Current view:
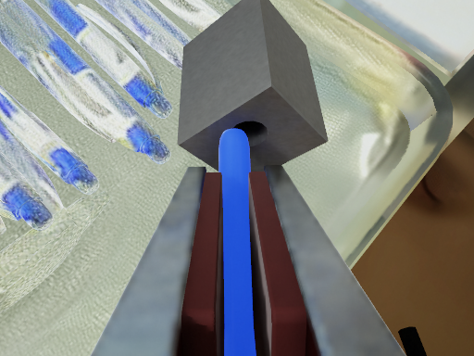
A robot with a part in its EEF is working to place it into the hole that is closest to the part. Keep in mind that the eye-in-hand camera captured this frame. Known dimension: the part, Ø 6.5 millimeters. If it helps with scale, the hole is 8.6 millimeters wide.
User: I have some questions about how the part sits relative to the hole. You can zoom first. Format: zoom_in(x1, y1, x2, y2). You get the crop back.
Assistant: zoom_in(100, 30, 350, 280)
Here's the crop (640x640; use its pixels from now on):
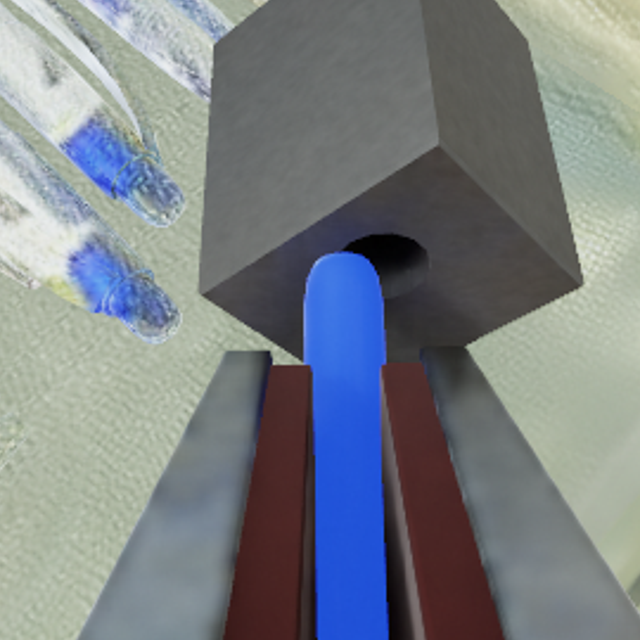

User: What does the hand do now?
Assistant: Swing the part's tail end 12.3 deg toward the viewer, pivoting on its leading end. Move the part 3.3 mm to the right and 3.6 mm away from the viewer. Then push it straight in.

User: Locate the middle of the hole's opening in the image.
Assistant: (381, 267)

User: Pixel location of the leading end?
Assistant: (342, 261)

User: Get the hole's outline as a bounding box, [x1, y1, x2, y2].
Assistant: [333, 233, 429, 298]

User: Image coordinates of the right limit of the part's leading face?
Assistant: (377, 260)

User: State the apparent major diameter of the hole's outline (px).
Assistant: 96 px

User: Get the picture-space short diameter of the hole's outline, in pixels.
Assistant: 65 px

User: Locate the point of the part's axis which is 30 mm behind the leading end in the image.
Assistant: (351, 626)

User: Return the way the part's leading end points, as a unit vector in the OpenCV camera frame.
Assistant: [-0.03, -0.92, 0.40]

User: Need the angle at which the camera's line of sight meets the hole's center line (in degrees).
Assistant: 48.1 deg

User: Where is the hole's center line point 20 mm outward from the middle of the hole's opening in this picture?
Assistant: (397, 463)

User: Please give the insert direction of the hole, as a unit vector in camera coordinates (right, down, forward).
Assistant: [-0.04, -0.81, 0.58]

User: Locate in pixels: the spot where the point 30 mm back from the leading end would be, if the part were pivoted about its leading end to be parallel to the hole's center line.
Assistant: (358, 599)

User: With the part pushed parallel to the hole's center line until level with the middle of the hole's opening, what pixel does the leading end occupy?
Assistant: (341, 241)

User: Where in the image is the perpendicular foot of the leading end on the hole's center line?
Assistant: (383, 287)

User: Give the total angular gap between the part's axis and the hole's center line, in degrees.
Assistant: 12.4 deg

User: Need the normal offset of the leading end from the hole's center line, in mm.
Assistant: 4.9 mm
